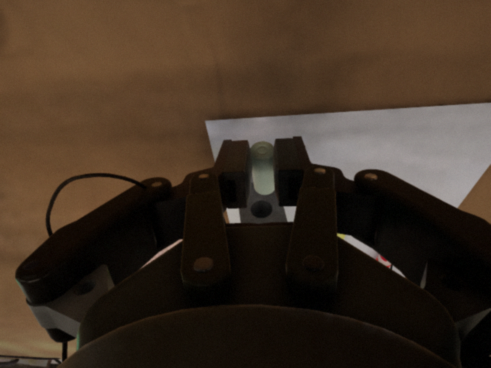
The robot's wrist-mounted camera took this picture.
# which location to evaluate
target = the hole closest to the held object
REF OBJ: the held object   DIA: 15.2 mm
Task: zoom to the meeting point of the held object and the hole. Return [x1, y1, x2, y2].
[200, 110, 340, 250]
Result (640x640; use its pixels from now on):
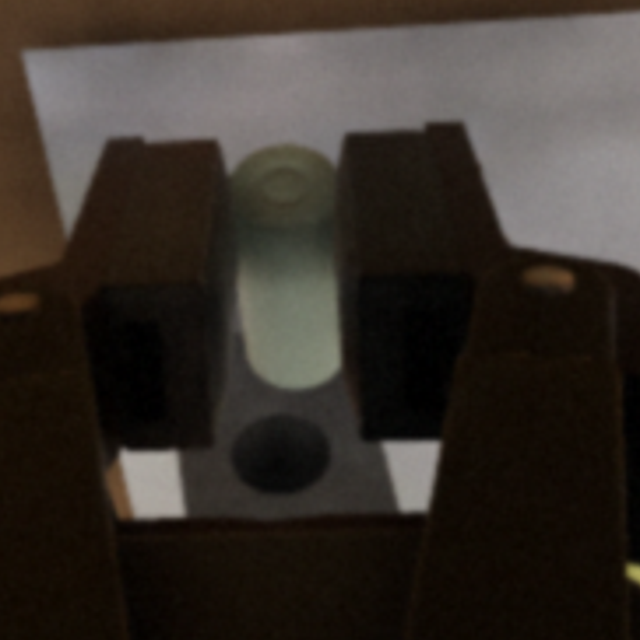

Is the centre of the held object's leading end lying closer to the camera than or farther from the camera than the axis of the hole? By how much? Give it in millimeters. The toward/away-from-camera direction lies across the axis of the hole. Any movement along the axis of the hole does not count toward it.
0 mm

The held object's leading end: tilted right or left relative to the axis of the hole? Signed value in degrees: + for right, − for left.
1

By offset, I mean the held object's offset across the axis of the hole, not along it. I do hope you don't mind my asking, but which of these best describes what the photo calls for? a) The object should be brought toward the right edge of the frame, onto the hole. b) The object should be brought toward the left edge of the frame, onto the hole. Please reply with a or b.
b

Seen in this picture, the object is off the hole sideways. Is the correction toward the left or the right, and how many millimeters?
Toward the left, 4 mm

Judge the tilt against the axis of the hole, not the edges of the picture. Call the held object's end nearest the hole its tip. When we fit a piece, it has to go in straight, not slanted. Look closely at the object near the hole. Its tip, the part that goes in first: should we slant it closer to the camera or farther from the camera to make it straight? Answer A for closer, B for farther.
A

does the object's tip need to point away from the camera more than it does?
no
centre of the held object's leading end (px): (296,348)
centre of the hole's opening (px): (281,453)
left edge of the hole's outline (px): (230,456)
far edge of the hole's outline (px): (278,414)
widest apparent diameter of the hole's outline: 100 px
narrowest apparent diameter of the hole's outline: 80 px
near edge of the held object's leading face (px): (300,390)
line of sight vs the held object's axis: 33°
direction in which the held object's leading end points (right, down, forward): [0.10, 0.55, 0.83]
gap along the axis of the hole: 26 mm
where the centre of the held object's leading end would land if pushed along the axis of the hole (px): (303,451)
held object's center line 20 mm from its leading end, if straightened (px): (291,255)
